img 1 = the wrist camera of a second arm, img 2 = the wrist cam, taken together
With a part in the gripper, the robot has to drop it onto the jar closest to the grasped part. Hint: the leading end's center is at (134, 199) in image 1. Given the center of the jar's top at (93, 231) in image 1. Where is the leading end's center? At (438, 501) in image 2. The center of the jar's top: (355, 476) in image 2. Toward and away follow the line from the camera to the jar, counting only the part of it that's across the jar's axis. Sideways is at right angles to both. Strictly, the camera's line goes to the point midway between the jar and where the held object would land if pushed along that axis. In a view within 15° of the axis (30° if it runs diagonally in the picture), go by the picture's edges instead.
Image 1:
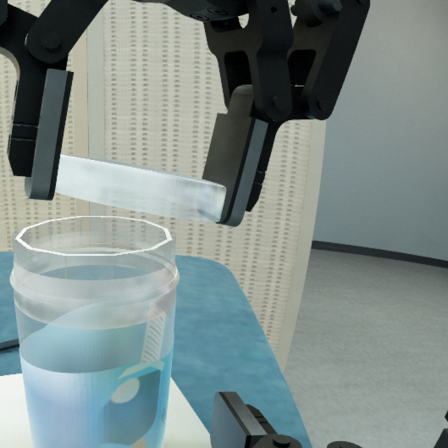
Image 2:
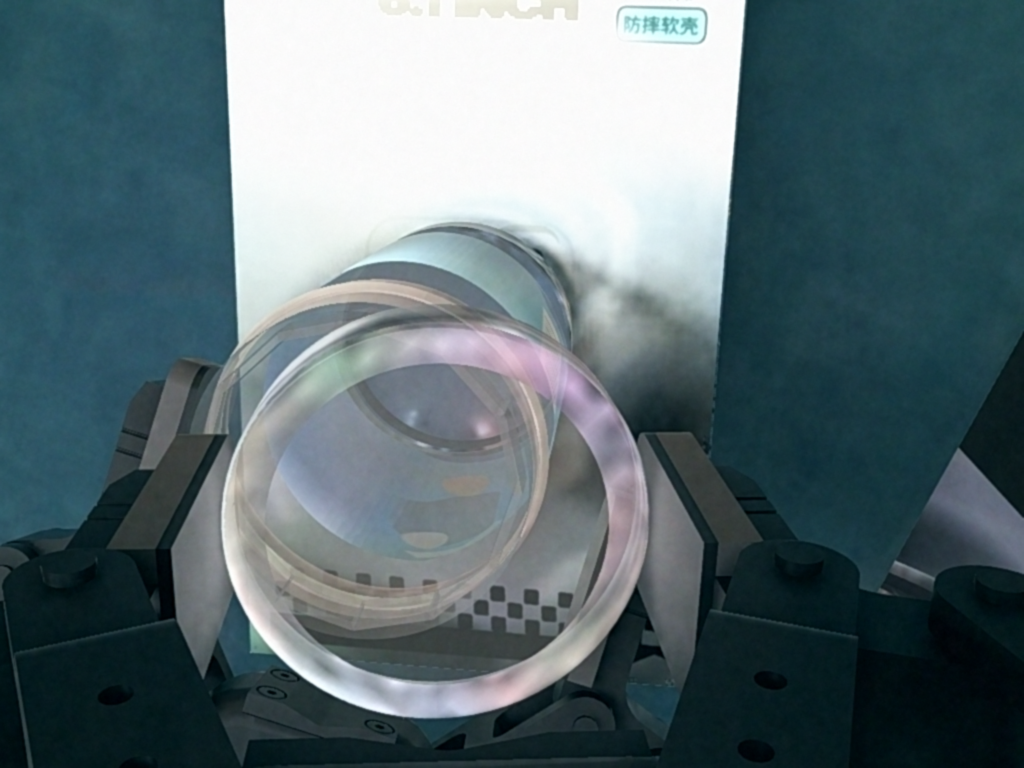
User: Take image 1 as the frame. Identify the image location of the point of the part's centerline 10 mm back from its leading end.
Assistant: (140, 169)

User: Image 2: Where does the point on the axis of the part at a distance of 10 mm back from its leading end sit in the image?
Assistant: (439, 528)

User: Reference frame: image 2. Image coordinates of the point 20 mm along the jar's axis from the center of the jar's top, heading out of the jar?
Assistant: (319, 529)

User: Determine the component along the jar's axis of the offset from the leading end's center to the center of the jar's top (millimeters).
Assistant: 9.7 mm

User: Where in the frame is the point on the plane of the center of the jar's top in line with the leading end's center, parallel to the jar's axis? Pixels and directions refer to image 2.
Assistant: (449, 477)

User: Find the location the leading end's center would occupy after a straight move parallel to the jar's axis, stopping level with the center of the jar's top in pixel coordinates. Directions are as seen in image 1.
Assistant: (134, 228)

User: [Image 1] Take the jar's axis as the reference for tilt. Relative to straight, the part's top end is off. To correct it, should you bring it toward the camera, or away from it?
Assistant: toward

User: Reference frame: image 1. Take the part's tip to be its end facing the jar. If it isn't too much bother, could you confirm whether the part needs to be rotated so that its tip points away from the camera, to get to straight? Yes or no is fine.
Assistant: Yes

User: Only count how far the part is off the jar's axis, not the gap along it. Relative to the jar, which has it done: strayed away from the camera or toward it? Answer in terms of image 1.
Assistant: away

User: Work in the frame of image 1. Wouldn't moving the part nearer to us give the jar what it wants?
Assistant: Yes

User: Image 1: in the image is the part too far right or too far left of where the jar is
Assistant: too far right

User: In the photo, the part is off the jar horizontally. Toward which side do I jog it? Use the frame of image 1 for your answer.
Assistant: The left side
